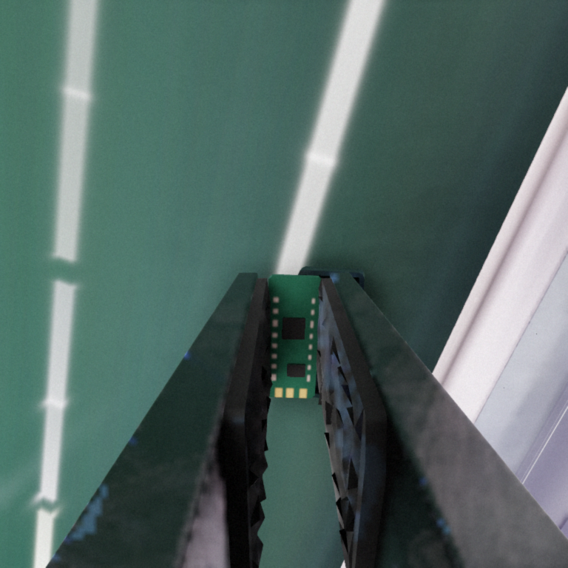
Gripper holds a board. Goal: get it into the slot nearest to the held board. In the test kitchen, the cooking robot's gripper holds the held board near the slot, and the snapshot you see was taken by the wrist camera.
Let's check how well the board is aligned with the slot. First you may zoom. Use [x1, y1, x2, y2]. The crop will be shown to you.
[220, 190, 490, 460]
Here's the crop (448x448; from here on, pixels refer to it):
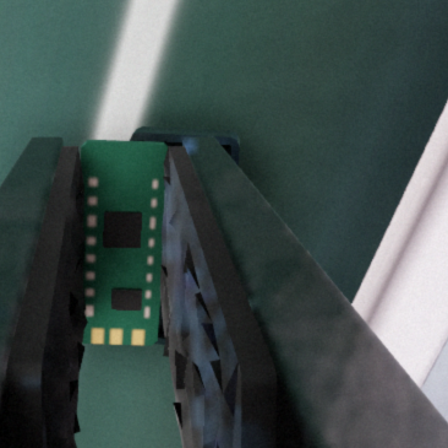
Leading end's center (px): [121, 245]
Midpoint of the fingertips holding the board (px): [122, 231]
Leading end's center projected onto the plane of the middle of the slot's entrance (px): [134, 219]
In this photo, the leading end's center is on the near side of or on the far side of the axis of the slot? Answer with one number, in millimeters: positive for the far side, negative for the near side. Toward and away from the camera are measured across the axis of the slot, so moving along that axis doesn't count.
-1.2
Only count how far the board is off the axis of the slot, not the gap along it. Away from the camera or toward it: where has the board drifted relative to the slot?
Toward it
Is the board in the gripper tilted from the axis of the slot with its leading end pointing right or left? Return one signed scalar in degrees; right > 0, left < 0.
-13
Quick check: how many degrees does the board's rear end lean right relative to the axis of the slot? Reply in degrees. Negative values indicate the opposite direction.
13
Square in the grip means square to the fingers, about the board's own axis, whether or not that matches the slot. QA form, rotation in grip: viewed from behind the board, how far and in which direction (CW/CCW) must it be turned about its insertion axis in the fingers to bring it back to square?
2° CCW
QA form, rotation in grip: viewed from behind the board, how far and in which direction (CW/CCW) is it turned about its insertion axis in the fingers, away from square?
2° CW
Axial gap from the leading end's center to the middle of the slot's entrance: 9.3 mm
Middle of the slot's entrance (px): [180, 245]
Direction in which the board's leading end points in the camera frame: [0.00, -0.30, 0.95]
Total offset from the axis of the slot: 7.7 mm
